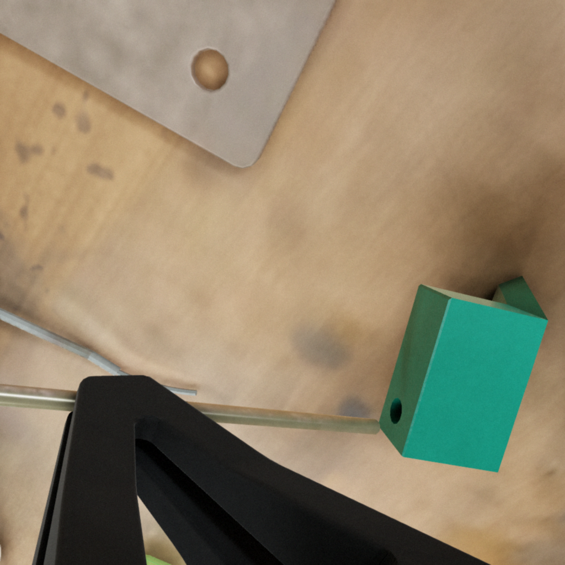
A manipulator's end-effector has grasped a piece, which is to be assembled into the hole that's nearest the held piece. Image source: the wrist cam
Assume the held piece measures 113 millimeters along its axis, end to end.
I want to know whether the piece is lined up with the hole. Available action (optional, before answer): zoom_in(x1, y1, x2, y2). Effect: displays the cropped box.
zoom_in(260, 310, 460, 510)
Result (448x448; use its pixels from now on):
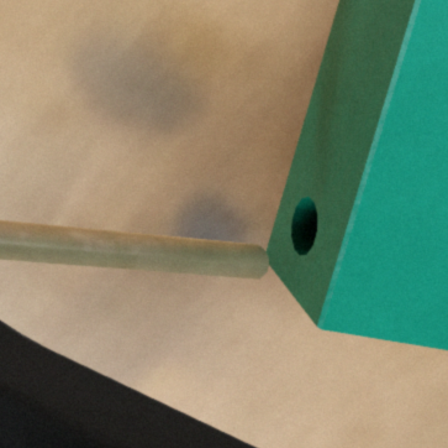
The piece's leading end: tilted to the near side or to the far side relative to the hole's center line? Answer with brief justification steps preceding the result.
If it were straight, the piece would be seen about 66° from end-on
It's seen about 49° from end-on
Its tail end leans 66 - 49 = 17° to the near side, so its leading end points to the far side
So: Far side
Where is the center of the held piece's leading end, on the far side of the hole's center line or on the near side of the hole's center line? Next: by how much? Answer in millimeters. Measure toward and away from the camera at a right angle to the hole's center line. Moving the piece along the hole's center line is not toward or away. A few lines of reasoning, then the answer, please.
Leading end at (259, 262), hole at (304, 225)
Gap along the axis ≈ 6.3 mm
Pushed straight in, it lands at (308, 270)
Its miss has a component of 9.4 px to the near side
Scale that way ≈ 3.73 px/mm
Offset = 9.4 / 3.73 = 2.5 mm
So: Near side, 2.5 mm
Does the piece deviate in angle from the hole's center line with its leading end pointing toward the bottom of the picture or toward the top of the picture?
Up
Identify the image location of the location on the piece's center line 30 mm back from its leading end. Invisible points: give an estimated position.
(44, 243)
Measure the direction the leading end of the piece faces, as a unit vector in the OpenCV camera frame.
[0.85, 0.20, 0.49]
